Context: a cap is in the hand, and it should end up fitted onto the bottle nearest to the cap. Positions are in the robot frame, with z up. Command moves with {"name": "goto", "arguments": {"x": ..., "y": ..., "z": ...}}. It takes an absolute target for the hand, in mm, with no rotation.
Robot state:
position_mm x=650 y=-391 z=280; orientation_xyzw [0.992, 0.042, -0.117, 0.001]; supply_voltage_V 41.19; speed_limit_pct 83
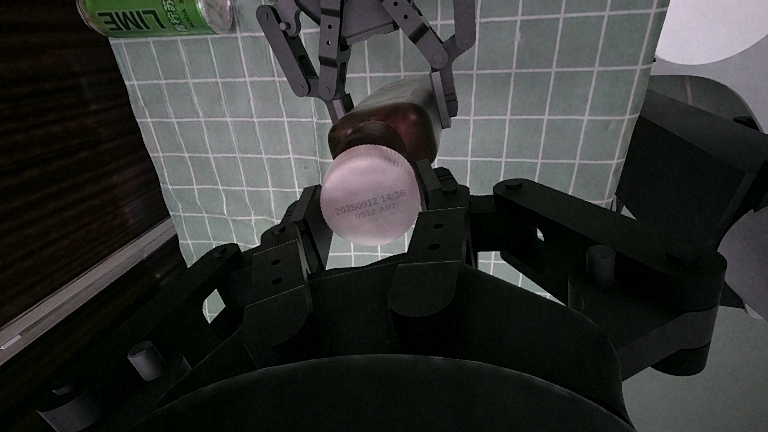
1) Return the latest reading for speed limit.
83%
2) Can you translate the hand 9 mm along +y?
{"name": "goto", "arguments": {"x": 650, "y": -382, "z": 280}}
